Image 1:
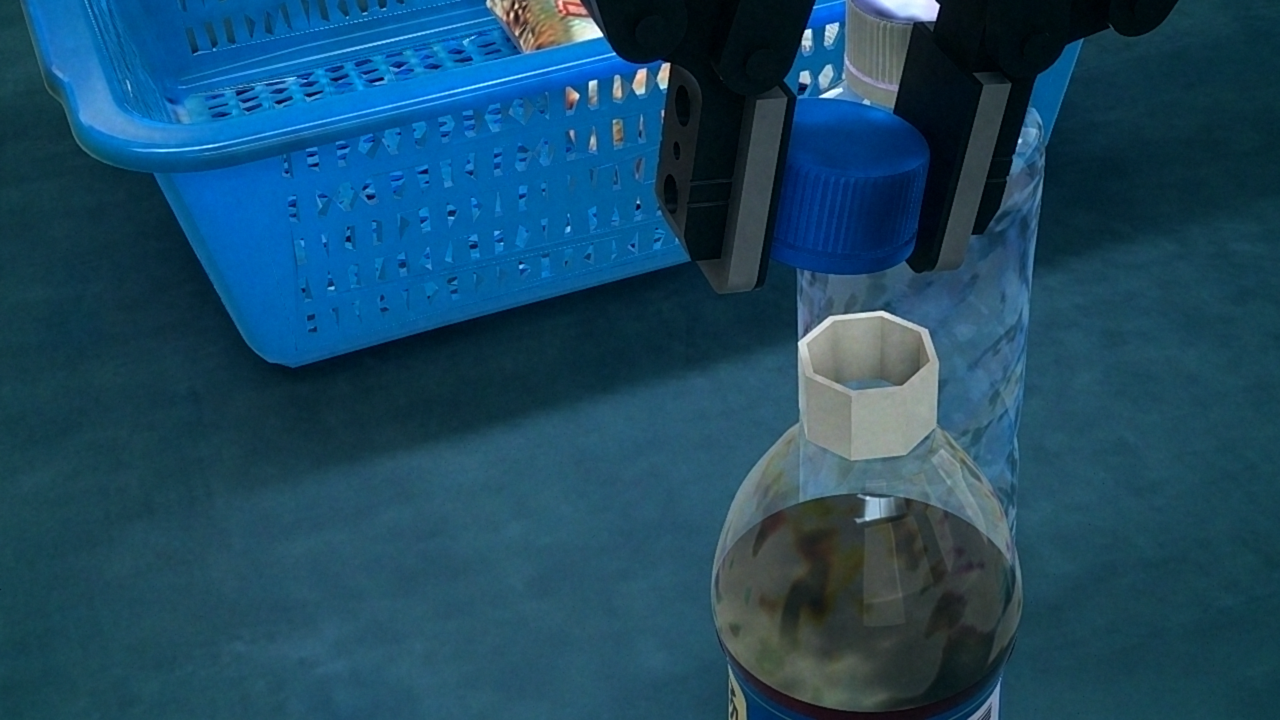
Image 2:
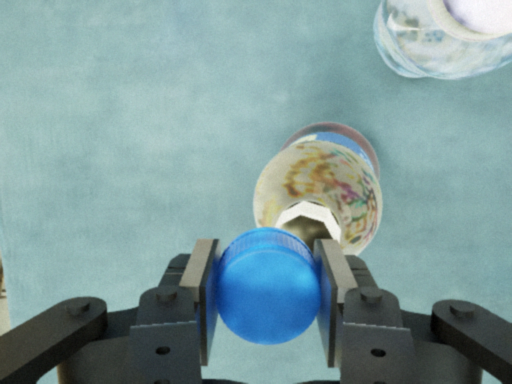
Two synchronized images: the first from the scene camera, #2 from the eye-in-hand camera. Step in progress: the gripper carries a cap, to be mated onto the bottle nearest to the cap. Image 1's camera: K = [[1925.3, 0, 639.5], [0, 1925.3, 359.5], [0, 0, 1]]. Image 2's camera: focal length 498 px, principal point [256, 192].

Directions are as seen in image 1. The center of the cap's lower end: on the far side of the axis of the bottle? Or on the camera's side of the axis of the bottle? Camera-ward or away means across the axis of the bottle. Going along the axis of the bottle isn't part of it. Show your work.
Image 1: leading end at [823, 229], bottle at [867, 352]
Image 2: leading end at [267, 274], bottle at [303, 244]
Let g be the gap along the axis, d the offset away from image 1's camera, and s the offset to the right in image 1
s ≈ -7.5 mm
In image 1 it looks 20.4 mm out along the axis: 0.79 g + 0.61 d + 0.01 s = 20.4
In image 2 it looks 12.2 mm out along the axis: 0.34 g - 0.93 d + 0.15 s = 12.2
Solving: g = 28.8 mm, d = -3.8 mm
So: camera's side

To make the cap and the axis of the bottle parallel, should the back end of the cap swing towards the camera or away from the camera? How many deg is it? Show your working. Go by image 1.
Leading end at [823, 229]
10 mm back along its center line: [833, 176]
If it were straight, that would be at [823, 179]
The difference has a component of 3.5 px away from the camera
At about 3.28 px/mm, that's 3.5 / 3.28 = 1.1 mm
Its back end leans asin(1.1 / 10) = 6° that way, so its leading end points towards the camera
So: towards, 6°

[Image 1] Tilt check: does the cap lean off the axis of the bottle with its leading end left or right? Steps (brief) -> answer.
Leading end at [823, 229]
10 mm back along its center line: [833, 176]
If it were straight, that would be at [823, 179]
The difference has a component of 9.9 px right
At about 6.12 px/mm, that's 9.9 / 6.12 = 1.6 mm
Its back end leans asin(1.6 / 10) = 9° that way, so its leading end points left
So: left
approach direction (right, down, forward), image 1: [0.06, 0.79, 0.61]
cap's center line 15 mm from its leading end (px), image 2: [268, 293]
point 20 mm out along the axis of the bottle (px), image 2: [297, 264]
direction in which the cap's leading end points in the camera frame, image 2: [0.00, -0.20, 0.98]
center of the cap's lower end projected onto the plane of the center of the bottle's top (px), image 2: [280, 244]
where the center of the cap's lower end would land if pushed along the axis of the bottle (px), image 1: [824, 365]
